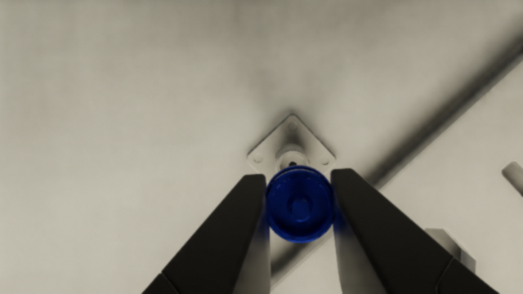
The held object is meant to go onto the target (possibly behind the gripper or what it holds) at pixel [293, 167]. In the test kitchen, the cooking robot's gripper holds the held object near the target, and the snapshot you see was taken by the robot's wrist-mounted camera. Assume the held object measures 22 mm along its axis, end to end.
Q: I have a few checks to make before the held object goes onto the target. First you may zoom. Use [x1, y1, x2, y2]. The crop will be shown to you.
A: [230, 130, 370, 270]
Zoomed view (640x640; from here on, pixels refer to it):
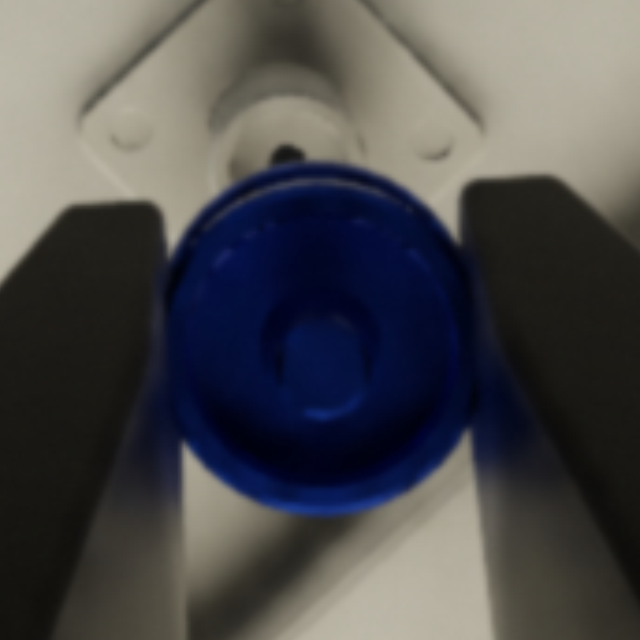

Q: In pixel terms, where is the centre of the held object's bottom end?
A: (315, 316)

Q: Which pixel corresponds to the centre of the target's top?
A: (288, 169)

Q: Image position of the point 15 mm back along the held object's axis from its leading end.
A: (320, 350)

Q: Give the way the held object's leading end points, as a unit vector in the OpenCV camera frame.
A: [0.06, 0.01, 1.00]

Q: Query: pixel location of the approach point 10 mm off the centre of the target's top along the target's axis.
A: (295, 197)

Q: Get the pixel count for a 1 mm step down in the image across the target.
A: 19.1

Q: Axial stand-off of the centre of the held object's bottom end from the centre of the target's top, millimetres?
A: Unclear when looking along the axis: roughly 11 to 25 mm. A look from the side would settle it.

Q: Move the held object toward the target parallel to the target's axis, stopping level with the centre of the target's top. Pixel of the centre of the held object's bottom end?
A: (305, 265)

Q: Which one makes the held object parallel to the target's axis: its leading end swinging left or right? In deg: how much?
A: 1.7° left

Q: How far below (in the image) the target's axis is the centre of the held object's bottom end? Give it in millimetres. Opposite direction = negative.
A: 5

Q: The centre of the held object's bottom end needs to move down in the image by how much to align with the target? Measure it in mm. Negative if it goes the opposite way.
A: -5

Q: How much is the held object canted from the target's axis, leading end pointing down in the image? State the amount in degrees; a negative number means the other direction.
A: 6.0

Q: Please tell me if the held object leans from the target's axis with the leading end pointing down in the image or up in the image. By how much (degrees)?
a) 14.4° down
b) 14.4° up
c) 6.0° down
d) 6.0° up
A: c
